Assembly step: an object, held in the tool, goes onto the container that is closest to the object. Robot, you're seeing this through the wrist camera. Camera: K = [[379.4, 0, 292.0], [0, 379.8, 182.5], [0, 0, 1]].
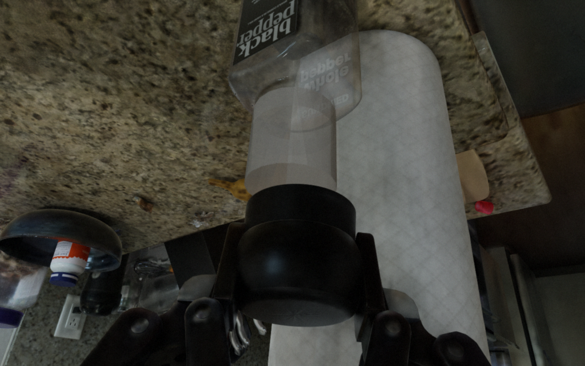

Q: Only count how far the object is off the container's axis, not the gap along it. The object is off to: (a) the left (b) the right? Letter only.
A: b

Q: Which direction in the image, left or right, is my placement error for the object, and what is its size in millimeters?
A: Right, 5.1 mm

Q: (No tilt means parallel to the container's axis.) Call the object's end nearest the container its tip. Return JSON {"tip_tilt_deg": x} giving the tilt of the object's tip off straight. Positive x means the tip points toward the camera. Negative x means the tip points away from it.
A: {"tip_tilt_deg": -4.1}

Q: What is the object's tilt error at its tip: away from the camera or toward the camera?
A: The tip is off by 4.1° away from the camera.
